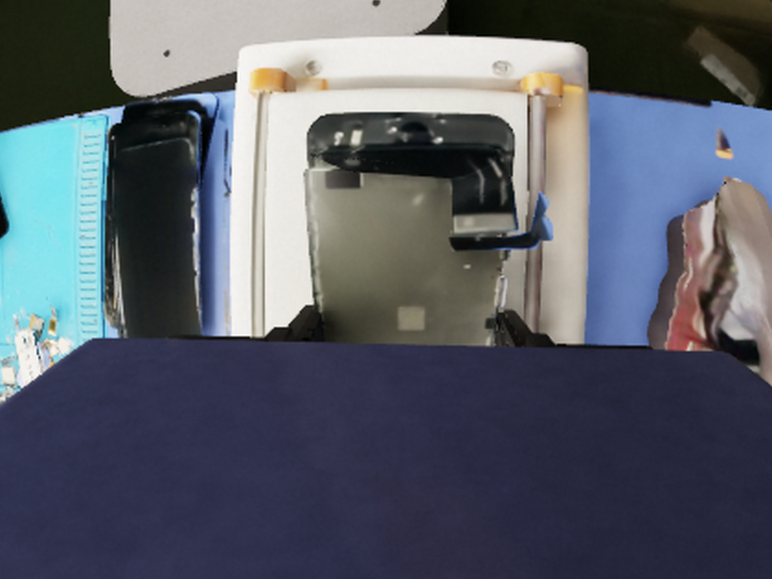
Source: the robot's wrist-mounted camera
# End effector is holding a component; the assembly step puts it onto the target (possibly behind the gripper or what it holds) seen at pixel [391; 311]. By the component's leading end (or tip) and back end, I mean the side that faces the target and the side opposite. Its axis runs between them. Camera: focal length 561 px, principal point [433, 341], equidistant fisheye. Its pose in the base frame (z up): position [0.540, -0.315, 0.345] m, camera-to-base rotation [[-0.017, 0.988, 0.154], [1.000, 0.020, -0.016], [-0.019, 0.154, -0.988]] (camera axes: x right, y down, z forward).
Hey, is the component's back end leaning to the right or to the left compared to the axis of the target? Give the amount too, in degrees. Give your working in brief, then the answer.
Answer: Leading end at [409, 311]
10 mm back along its center line: [409, 327]
If it were straight, that would be at [407, 315]
The difference has a component of 1.5 px to the right
At about 3.2 px/mm, that's 1.5 / 3.2 = 0.5 mm
Its back end leans asin(0.5 / 10) = 3° that way, so its leading end points to the left
Answer: 3 deg right
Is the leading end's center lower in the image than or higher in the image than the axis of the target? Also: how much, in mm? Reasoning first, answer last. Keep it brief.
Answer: Leading end at [409, 311], target at [391, 311]
Gap along the axis ≈ 52.8 mm
Pushed straight on, it lands at [417, 299]
Its miss has a component of 12.4 px toward the top of the picture
Scale that way ≈ 2.35 px/mm
Offset = 12.4 / 2.35 = 5.3 mm
Answer: 5.3 mm higher
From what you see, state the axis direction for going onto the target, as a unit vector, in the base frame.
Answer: [0.00, 0.00, -1.00]
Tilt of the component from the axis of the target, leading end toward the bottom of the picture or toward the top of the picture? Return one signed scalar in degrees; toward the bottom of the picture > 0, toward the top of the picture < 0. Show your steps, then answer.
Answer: Leading end at [409, 311]
10 mm back along its center line: [409, 327]
If it were straight, that would be at [407, 315]
The difference has a component of 13.2 px toward the bottom of the picture
At about 3.18 px/mm, that's 13.2 / 3.18 = 4.2 mm
Its back end leans asin(4.2 / 10) = 25° that way, so its leading end points toward the top of the picture
Answer: -25
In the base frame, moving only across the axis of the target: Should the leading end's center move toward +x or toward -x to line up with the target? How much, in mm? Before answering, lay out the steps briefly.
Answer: Move to the right ≈ -10.8 mm, along [-0.02, 1.00, 0.00]
Move toward the bottom of the picture ≈ 5.3 mm, along [1.00, 0.02, 0.00]
x: -10.8 × -0.02 + 5.3 × 1.0 = 5.5 mm
Answer: 5.5 mm +x
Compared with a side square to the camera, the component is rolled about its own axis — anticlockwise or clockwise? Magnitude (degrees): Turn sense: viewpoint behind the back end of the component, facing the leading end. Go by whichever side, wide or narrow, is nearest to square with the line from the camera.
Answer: 1 deg anticlockwise
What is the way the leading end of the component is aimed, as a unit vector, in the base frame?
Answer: [-0.41, -0.05, -0.91]
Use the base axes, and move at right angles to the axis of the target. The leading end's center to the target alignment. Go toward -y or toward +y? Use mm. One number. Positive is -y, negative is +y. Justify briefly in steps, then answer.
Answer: Move to the right ≈ -10.8 mm, along [-0.02, 1.00, 0.00]
Move toward the bottom of the picture ≈ 5.3 mm, along [1.00, 0.02, 0.00]
y: -10.8 × 1.0 + 5.3 × 0.02 = -10.7 mm
Answer: 10.7
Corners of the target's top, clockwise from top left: [268, 92], [528, 90], [513, 522], [275, 512]
